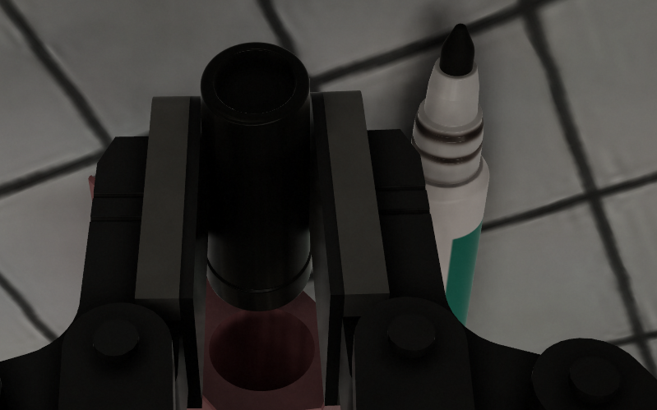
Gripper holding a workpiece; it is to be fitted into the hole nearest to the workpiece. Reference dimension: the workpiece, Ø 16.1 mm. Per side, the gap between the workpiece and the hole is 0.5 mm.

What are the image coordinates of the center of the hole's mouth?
[261, 347]

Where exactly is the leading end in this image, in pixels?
[258, 268]

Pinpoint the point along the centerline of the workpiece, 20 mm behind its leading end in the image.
[256, 192]

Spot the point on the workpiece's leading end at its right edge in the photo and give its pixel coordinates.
[310, 266]

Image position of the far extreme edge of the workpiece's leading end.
[256, 224]

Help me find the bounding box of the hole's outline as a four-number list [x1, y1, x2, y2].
[209, 307, 314, 390]

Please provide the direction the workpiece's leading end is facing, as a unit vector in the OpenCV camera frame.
[0.05, 0.55, 0.83]

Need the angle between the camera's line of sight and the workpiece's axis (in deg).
32

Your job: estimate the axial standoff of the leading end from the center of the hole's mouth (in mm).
17

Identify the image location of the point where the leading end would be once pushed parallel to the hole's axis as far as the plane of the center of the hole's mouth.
[260, 334]

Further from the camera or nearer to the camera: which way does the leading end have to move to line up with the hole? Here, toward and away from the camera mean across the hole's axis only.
Nearer

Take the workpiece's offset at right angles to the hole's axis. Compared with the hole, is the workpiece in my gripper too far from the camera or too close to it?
It's too far from the camera.

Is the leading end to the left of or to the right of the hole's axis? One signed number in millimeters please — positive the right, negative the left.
0

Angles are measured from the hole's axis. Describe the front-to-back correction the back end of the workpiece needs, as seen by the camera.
Leaning away from the camera

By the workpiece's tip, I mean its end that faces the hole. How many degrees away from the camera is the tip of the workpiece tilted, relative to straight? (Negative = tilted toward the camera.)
10°
